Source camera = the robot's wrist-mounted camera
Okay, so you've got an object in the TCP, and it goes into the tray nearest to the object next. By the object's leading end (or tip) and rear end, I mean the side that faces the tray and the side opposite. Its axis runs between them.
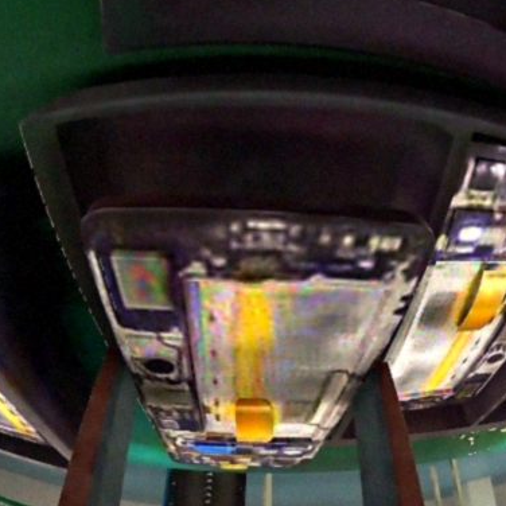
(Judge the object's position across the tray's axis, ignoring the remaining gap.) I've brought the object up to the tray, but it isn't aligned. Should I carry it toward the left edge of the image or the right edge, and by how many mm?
The right edge, 2.0 mm
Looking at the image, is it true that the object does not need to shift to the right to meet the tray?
No
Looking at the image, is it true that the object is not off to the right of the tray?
Yes
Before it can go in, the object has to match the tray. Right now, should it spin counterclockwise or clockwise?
counterclockwise
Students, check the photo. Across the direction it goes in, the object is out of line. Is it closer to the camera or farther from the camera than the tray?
Farther
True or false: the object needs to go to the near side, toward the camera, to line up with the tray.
True
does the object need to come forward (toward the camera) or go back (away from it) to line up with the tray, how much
forward, 7.9 mm
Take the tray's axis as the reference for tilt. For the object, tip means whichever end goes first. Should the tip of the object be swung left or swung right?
It should be swung right.
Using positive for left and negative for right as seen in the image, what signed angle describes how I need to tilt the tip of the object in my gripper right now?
-2°
